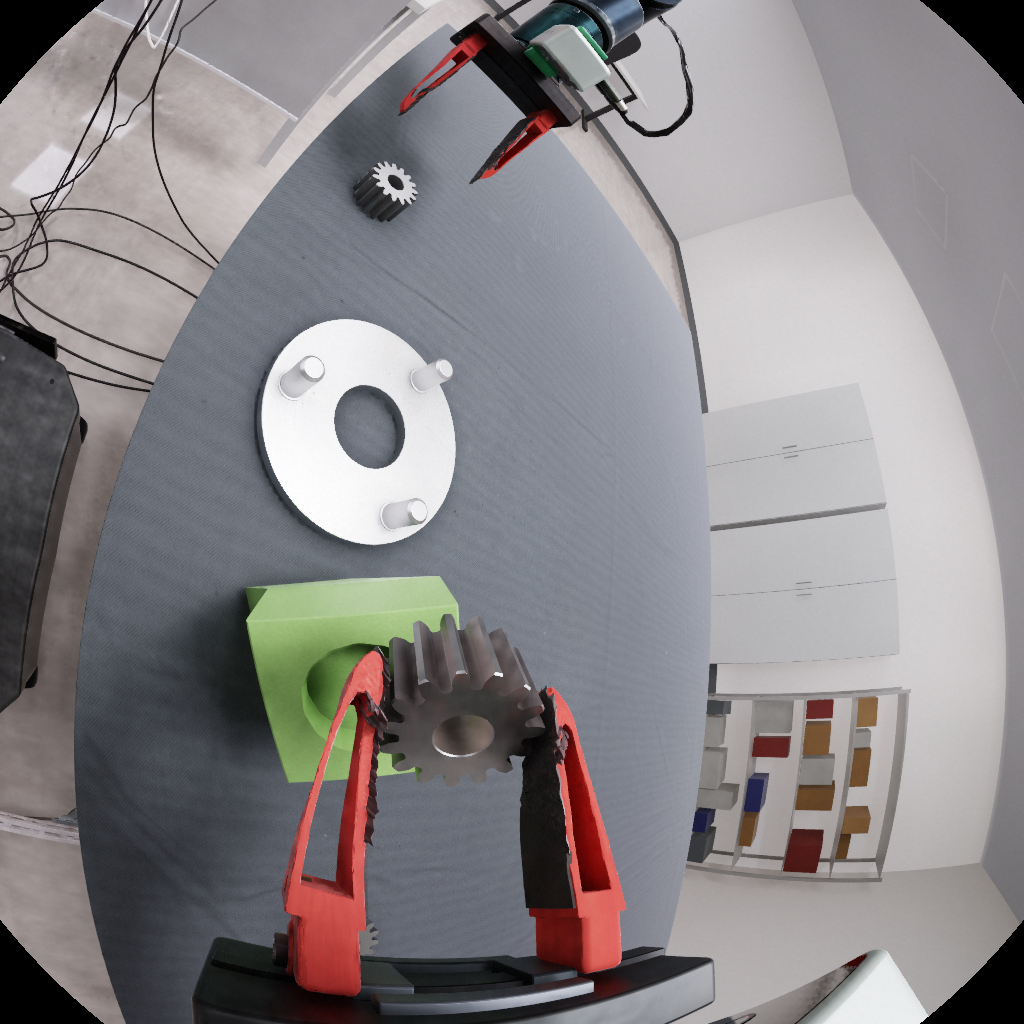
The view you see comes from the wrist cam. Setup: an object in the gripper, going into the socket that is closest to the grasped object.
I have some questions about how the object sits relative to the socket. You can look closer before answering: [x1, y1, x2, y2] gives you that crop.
[220, 410, 700, 890]
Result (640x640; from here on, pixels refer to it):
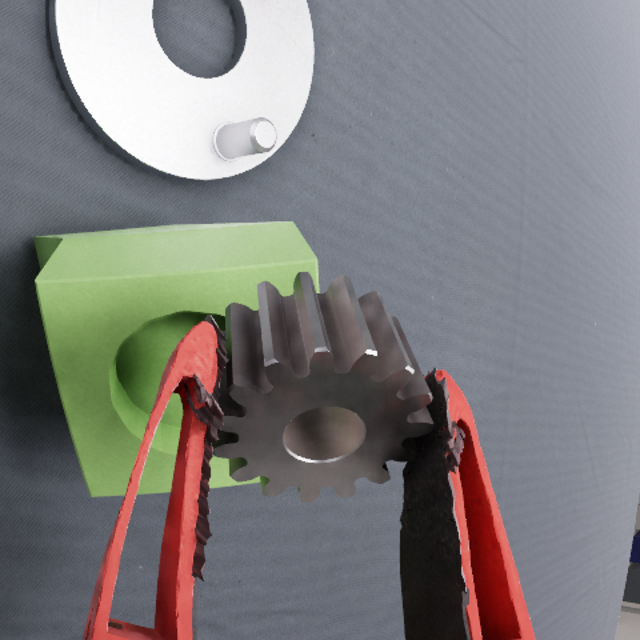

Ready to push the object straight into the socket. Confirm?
No. Tilt the object's back end 5° right and 11° toward the camera, pivoting on its leading end. Shift the object 28.4 mm left and 20.8 mm away from the camera. Then slide it straight in.
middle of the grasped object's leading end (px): [306, 352]
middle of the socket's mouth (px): [195, 390]
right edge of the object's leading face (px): [401, 337]
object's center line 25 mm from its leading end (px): [324, 433]
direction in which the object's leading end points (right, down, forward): [-0.24, -0.31, 0.92]
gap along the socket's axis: 28.5 mm
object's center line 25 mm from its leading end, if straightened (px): [333, 412]
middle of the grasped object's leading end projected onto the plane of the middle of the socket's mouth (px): [285, 304]
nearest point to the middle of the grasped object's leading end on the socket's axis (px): [199, 450]
